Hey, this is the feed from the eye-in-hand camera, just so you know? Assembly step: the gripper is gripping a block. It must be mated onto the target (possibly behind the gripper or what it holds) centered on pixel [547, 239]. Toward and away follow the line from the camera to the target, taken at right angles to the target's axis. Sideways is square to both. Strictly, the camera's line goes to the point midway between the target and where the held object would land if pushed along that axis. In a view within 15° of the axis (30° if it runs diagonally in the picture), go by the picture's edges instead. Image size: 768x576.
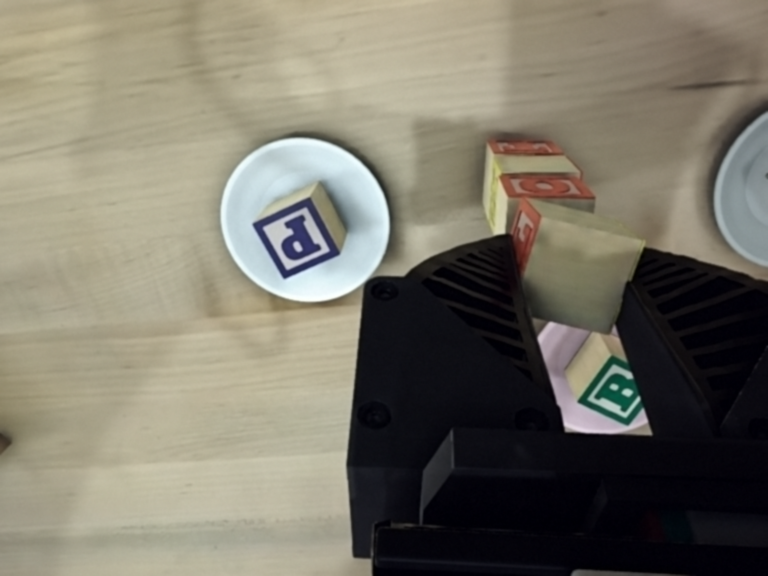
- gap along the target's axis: 11.8 mm
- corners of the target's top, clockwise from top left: (507, 194), (596, 196), (585, 281), (500, 279)
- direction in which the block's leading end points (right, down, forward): [0.04, -0.31, 0.95]
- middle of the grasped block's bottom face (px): (553, 250)
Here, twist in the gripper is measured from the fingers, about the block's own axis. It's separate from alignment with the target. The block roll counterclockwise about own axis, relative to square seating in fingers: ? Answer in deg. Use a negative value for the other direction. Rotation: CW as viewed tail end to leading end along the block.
-11.5
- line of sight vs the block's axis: 19.4°
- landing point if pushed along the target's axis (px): (547, 238)
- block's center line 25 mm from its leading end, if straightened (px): (570, 280)
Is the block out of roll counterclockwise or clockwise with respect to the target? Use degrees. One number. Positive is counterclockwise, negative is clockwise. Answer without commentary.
-12.7
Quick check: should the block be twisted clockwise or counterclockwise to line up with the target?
counterclockwise
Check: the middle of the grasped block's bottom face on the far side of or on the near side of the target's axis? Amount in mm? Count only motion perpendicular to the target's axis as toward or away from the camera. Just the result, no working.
0.0 mm
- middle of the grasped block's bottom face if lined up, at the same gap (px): (553, 251)
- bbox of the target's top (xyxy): [500, 194, 596, 281]
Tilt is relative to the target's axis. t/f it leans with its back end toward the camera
true
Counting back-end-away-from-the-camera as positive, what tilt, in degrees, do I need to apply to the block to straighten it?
3.6 degrees
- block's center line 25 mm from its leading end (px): (572, 273)
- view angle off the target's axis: 21.6°
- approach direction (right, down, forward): [0.06, -0.39, 0.92]
